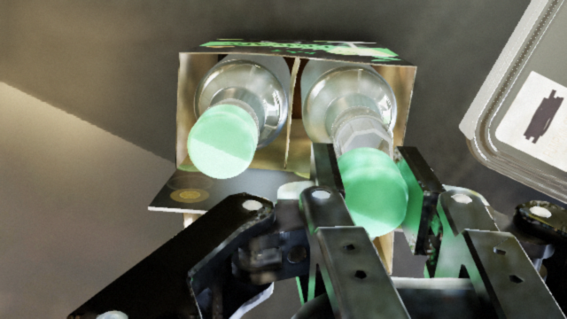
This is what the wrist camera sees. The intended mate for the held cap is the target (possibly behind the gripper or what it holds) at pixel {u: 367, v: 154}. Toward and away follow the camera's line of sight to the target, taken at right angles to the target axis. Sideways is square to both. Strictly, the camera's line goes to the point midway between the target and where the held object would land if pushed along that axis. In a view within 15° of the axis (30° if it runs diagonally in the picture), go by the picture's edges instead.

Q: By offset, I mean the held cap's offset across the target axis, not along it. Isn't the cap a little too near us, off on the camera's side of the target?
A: No
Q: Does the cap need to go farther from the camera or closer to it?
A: Closer to the camera, by 3.5 mm.
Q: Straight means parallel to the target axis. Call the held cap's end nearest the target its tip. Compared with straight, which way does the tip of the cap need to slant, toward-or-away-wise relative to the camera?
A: Away from the camera
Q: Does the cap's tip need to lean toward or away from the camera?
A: It needs to lean away from the camera.
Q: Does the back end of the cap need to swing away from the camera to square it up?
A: No
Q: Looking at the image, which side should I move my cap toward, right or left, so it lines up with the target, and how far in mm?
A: Right, 5.2 mm
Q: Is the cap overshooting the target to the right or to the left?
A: left
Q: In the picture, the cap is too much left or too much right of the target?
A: Too much left
